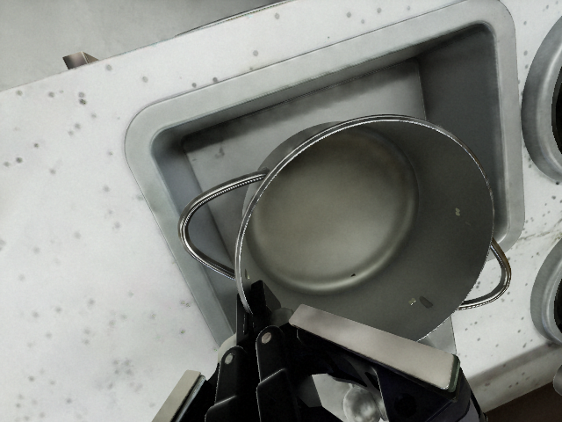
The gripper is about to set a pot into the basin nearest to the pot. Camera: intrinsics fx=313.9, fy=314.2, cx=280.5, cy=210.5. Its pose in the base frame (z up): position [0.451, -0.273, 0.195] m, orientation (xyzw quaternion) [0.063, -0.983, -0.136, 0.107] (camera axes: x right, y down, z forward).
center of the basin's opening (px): (358, 196)
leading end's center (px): (331, 213)
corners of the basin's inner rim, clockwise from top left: (143, 137), (494, 17), (510, 238), (241, 349)
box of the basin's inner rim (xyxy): [143, 17, 510, 349]
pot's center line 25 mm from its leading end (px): (344, 227)
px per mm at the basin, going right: 1.4
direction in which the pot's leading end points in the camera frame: [-0.17, -0.34, 0.93]
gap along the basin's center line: 5 mm
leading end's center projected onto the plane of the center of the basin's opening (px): (328, 211)

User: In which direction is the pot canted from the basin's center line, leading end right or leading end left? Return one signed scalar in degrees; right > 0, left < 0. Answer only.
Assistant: 1

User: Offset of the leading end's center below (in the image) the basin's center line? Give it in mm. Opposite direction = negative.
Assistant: 9

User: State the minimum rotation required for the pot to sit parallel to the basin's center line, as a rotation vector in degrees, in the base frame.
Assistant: [3, -1, 0]

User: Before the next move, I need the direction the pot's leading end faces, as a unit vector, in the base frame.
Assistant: [-0.01, -0.06, -1.00]

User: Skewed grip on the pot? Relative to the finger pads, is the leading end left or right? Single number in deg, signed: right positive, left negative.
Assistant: -4

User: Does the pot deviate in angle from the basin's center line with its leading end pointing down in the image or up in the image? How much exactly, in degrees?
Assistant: 3° up

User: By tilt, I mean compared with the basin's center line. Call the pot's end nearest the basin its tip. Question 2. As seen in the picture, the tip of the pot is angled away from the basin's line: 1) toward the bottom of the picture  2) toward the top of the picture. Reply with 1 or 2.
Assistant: 2

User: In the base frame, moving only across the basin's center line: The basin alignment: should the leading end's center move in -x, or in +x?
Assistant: -x
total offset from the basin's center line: 23 mm
